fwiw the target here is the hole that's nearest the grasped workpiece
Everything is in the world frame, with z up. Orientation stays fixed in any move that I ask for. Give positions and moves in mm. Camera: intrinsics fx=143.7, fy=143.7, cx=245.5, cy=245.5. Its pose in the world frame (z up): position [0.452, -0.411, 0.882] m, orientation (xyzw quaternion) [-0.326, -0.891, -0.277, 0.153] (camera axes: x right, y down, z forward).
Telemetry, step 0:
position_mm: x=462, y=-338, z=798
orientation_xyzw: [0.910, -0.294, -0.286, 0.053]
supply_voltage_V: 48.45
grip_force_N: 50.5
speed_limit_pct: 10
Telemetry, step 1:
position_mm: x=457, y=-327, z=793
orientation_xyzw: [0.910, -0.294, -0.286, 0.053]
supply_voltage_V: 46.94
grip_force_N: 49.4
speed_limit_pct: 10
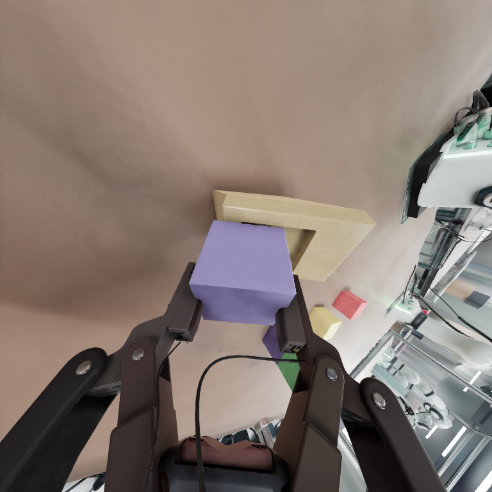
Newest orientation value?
[0.910, -0.294, -0.286, 0.053]
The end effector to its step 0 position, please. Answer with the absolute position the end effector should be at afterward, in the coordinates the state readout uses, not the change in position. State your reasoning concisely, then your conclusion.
Now at x=457, y=-327, z=793
Move by x=5, y=-11, z=5
x: 457 + 5 = 462
y: -327 - 11 = -338
z: 793 + 5 = 798
So: x=462, y=-338, z=798
